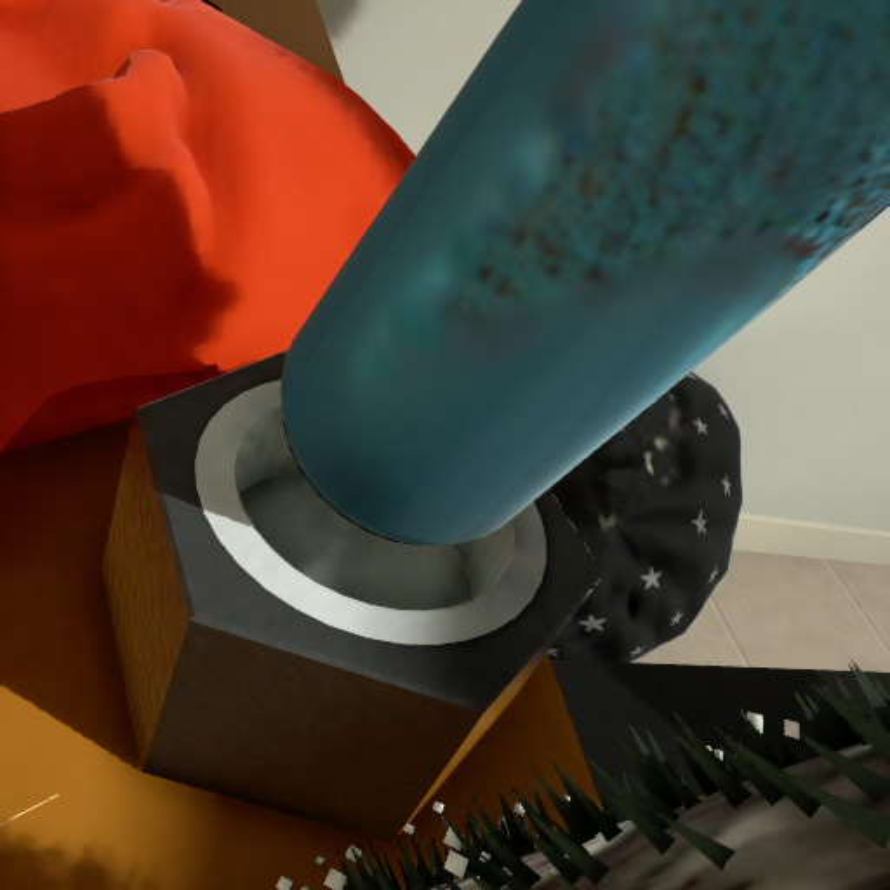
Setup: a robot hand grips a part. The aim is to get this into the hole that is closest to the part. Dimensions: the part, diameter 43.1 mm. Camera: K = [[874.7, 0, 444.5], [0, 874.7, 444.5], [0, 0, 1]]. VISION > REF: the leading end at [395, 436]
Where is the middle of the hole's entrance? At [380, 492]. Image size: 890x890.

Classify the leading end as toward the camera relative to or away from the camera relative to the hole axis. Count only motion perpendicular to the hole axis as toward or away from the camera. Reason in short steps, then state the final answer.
Leading end at [395, 436], hole at [380, 492]
Gap along the axis ≈ 9.9 mm
Pushed straight in, it lands at [375, 480]
Its miss has a component of 8.8 px away from the camera
Scale that way ≈ 3.91 px/mm
Offset = 8.8 / 3.91 = 2.3 mm
=> away
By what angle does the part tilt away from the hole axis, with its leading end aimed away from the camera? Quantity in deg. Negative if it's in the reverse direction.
12
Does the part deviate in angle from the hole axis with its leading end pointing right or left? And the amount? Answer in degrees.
12° left
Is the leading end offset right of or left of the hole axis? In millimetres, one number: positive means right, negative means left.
-1.7
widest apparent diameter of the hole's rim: 294 px
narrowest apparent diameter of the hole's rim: 192 px
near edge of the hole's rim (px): [336, 592]
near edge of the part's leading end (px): [347, 525]
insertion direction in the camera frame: [-0.36, 0.73, 0.58]
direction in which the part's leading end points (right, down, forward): [-0.50, 0.50, 0.71]
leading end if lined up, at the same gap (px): [401, 448]
